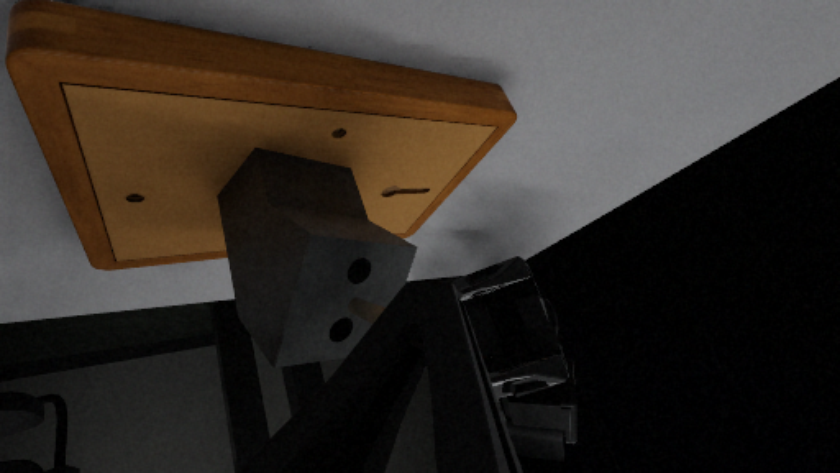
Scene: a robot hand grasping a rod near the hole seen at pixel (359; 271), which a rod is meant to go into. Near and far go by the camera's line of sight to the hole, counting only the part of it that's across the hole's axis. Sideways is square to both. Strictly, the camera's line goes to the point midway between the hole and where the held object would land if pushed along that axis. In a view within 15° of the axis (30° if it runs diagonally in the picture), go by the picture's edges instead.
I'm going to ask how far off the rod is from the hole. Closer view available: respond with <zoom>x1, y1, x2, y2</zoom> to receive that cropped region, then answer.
<zoom>250, 210, 420, 380</zoom>
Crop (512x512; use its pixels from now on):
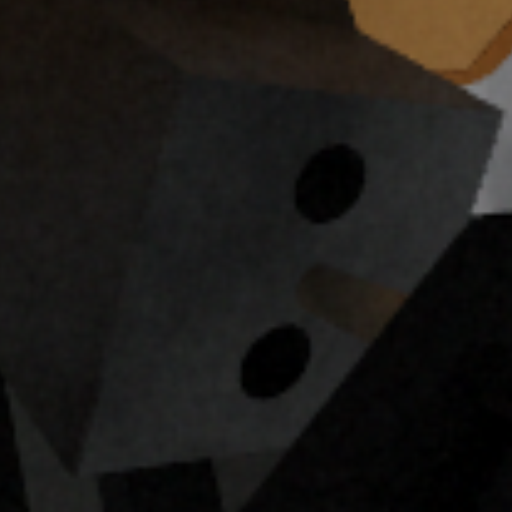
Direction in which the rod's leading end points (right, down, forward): [-0.77, -0.18, 0.61]
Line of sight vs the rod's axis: 46°
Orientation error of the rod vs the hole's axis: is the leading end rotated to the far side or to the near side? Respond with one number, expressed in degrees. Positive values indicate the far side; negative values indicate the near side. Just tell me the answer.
-1
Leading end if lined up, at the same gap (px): (363, 207)
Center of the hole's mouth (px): (331, 184)
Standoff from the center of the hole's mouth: 6 mm
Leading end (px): (313, 287)
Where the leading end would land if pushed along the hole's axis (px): (282, 260)
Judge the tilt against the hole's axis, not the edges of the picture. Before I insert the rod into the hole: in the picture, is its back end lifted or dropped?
Lifted
